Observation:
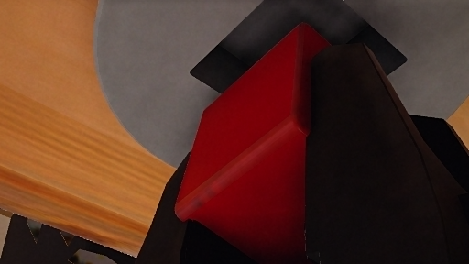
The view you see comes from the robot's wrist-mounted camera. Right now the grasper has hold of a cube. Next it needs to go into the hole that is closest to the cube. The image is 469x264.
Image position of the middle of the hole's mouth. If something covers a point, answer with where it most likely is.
(299, 66)
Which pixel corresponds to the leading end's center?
(305, 111)
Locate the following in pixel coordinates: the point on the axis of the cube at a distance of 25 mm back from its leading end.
(300, 205)
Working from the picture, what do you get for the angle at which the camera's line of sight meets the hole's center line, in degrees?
40°
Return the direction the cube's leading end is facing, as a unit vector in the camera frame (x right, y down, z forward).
[0.13, -0.64, 0.76]
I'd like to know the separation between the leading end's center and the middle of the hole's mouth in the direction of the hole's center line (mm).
7.5 mm
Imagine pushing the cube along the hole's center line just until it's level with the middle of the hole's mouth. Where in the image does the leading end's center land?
(299, 86)
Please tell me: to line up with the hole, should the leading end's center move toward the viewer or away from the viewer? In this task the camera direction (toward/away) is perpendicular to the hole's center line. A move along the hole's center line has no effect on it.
Toward
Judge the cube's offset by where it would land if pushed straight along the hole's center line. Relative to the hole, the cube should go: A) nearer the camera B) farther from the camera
A
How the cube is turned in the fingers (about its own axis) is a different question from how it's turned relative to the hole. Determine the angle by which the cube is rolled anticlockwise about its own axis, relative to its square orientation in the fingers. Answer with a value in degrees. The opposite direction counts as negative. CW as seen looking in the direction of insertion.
2
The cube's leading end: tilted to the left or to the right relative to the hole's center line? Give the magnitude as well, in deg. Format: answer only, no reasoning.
Right, 10°
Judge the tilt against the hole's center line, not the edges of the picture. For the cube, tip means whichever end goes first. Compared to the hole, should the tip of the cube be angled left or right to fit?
Left.
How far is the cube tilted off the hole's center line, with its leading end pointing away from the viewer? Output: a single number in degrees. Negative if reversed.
9
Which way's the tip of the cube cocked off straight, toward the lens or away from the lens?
Away
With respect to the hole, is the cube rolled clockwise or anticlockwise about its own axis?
Anticlockwise
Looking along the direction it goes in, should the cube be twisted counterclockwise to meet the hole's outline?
No.
